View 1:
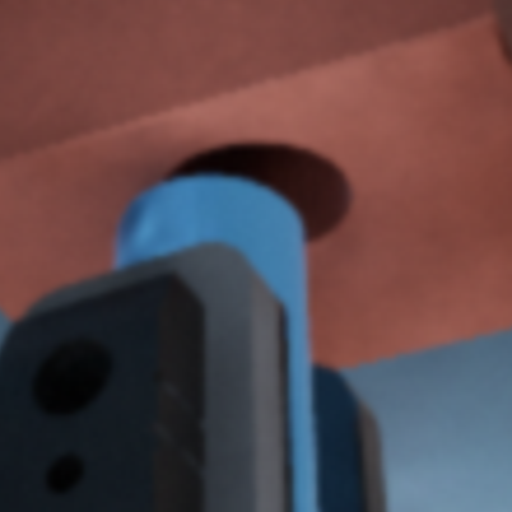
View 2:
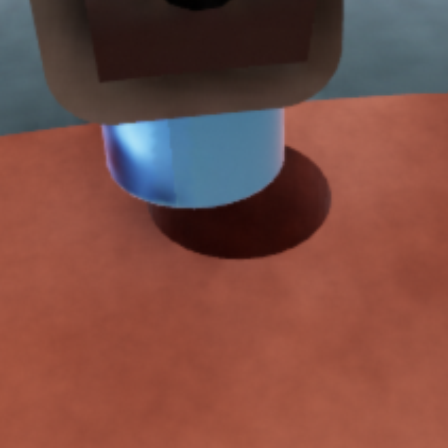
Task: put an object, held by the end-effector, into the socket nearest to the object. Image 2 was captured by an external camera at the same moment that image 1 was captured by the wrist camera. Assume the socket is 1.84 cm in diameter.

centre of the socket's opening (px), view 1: (255, 201)
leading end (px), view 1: (210, 233)
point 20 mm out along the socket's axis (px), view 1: (263, 388)
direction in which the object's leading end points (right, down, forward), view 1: [-0.07, -0.80, 0.60]
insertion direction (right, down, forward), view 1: [-0.09, -0.85, 0.52]
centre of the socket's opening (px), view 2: (238, 193)
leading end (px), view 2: (195, 158)
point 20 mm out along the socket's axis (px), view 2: (228, 14)
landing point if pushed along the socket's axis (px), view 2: (198, 185)
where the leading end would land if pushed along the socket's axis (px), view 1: (209, 202)

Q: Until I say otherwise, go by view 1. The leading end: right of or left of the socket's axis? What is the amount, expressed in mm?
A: left, 4.3 mm

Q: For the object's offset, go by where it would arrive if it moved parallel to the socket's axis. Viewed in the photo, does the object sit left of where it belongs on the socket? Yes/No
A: Yes

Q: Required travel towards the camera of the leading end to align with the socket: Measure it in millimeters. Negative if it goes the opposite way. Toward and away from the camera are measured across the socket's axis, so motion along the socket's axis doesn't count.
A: -0.1

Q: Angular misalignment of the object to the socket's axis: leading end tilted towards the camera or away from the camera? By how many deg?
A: away, 5 degrees

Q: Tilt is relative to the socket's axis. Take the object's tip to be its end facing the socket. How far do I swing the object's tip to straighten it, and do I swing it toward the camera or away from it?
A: 5°, toward the camera

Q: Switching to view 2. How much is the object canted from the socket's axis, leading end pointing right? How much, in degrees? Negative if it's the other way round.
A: -1

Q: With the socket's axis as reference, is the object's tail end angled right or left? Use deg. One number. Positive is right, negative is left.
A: 1
